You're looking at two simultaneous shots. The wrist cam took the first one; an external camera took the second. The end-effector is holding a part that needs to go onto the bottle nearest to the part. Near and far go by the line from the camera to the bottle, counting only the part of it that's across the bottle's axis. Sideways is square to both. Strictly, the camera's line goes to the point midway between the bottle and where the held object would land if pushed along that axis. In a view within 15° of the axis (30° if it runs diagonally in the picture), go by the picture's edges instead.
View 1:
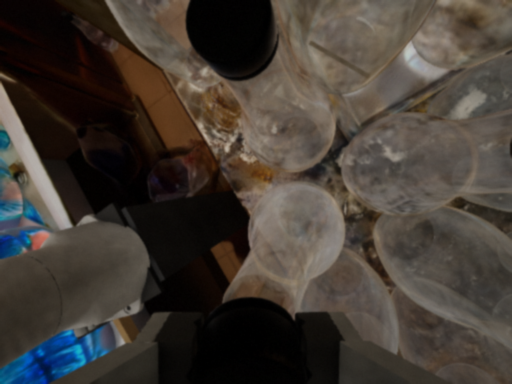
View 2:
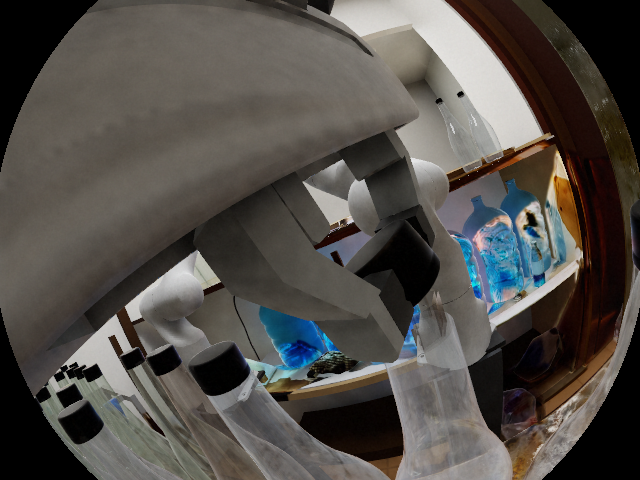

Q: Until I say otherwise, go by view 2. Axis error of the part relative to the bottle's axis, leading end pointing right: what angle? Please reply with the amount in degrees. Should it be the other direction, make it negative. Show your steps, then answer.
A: Leading end at (404, 287)
10 mm back along its center line: (384, 266)
If it were straight, that would be at (393, 260)
The difference has a component of 10.8 px left
At about 3.1 px/mm, that's 10.8 / 3.1 = 3.5 mm
Its rear end leans asin(3.5 / 10) = 20° that way, so its leading end points right
So: 20

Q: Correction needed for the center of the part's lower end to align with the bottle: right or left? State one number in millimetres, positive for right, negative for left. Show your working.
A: Leading end at (404, 287), bottle at (405, 303)
Gap along the axis ≈ 7.1 mm
Pushed straight on, it lands at (410, 305)
Its miss has a component of 3.8 px right
Scale that way ≈ 2.88 px/mm
Offset = 3.8 / 2.88 = 1.3 mm
So: -1.3

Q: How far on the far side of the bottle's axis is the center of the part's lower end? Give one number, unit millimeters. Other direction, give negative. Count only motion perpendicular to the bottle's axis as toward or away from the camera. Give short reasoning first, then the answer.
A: View 2: leading end at (404, 287), bottle at (405, 303)
View 1: leading end at (249, 335), bottle at (249, 329)
Let g be the gap along the axis, d the offset away from view 2's camera, and s the offset to the right in view 2
s ≈ 1.3 mm
In view 2 it looks 5.2 mm out along the axis: 0.91 g + 0.4 d = 5.2
In view 1 it looks 0.8 mm across the axis (right is positive): -0.6 d - 0.8 s = 0.8
Solving: g = 7.1 mm, d = -3.1 mm
So: -3.1
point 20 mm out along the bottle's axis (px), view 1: (229, 372)
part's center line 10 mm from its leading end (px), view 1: (249, 365)
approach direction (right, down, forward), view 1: [0.23, -0.06, 0.97]
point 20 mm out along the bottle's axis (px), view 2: (386, 251)
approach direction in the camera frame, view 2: [0.41, 0.91, 0.01]
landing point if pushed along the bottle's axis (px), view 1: (254, 323)
